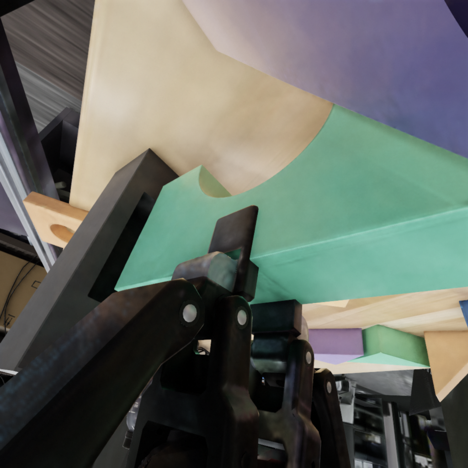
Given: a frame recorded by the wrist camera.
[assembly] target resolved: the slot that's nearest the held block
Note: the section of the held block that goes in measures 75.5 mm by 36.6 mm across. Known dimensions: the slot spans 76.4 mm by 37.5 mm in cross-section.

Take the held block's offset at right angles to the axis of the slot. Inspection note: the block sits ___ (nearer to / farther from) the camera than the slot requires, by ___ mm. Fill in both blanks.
Farther from, 7 mm
